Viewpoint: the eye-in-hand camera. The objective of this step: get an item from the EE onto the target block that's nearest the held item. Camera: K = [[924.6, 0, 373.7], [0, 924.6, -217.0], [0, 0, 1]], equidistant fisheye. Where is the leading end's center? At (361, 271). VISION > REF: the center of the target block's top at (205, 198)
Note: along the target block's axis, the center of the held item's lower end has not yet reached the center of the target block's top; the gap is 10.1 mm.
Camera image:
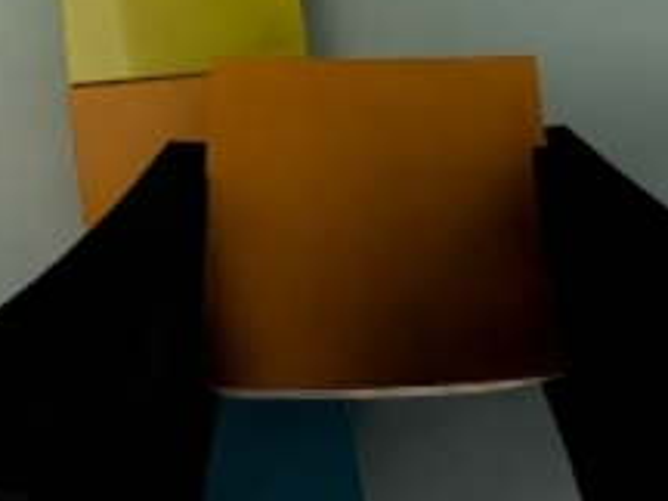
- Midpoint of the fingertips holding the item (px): (371, 188)
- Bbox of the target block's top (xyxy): [65, 60, 348, 330]
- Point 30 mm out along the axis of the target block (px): (208, 218)
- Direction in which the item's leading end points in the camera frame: [-0.07, 0.64, 0.77]
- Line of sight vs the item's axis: 10°
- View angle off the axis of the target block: 5°
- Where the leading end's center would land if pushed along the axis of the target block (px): (350, 262)
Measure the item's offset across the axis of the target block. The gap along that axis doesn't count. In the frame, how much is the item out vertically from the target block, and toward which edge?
10.5 mm, toward the bottom edge
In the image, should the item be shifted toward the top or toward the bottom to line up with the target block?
Toward the top
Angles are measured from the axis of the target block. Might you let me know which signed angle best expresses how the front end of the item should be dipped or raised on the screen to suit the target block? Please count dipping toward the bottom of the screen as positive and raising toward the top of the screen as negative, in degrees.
-19°
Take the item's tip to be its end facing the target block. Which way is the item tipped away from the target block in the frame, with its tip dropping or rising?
dropping
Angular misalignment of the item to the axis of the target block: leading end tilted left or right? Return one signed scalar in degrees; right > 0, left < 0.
+6
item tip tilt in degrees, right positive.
6
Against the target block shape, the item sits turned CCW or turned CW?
CW
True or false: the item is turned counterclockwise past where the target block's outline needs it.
False
